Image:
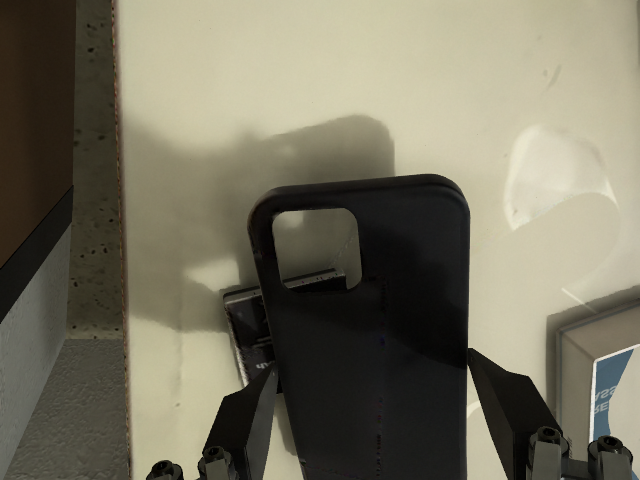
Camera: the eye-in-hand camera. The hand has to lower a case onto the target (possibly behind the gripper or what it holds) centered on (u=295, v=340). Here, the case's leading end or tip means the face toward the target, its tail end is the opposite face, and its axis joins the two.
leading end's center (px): (371, 356)
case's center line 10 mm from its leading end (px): (372, 373)
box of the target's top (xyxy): [221, 272, 359, 403]
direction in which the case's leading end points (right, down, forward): [0.05, -0.48, 0.87]
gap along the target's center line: 16.9 mm
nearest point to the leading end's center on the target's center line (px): (302, 364)
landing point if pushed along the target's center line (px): (359, 333)
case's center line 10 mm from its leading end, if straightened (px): (379, 371)
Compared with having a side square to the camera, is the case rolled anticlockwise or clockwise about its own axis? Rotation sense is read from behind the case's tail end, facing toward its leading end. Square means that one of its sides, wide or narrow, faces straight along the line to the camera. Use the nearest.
anticlockwise
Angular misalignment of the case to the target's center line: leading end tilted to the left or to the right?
right
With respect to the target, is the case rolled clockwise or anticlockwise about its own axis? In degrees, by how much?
0 deg
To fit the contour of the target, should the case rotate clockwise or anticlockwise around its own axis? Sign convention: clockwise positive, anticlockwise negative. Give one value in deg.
0
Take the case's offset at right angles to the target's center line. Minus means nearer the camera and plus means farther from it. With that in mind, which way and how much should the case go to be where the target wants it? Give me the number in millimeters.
-10.0 mm
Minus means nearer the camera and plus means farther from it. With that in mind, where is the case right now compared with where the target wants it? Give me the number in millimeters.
+10.0 mm
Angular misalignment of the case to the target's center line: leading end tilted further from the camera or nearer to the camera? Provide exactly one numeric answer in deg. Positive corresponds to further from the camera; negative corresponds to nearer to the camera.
-1
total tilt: 16 deg
